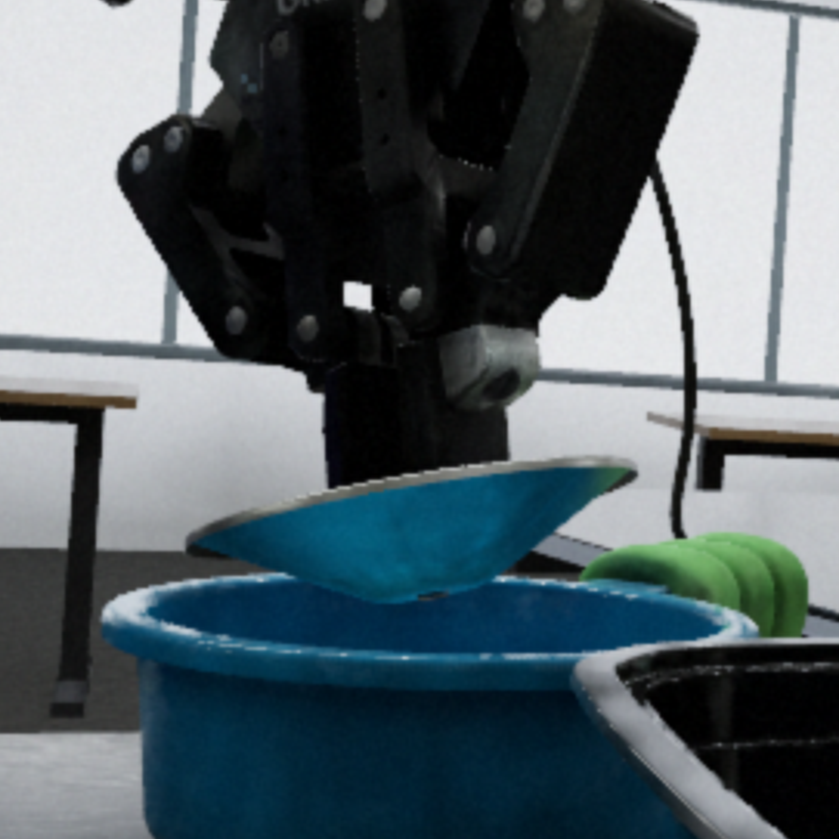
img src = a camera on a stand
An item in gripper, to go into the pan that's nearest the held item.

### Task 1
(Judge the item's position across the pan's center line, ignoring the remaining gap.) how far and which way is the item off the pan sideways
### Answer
2 mm left
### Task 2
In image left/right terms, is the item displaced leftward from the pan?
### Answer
Yes
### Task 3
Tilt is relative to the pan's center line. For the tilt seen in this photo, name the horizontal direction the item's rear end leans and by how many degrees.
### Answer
Left, 13°
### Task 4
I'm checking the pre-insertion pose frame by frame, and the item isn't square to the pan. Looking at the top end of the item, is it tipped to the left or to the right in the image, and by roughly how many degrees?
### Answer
To the left, about 13°
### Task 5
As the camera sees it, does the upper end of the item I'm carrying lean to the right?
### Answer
No
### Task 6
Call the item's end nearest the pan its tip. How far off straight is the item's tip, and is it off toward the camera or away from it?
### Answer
12°, toward the camera
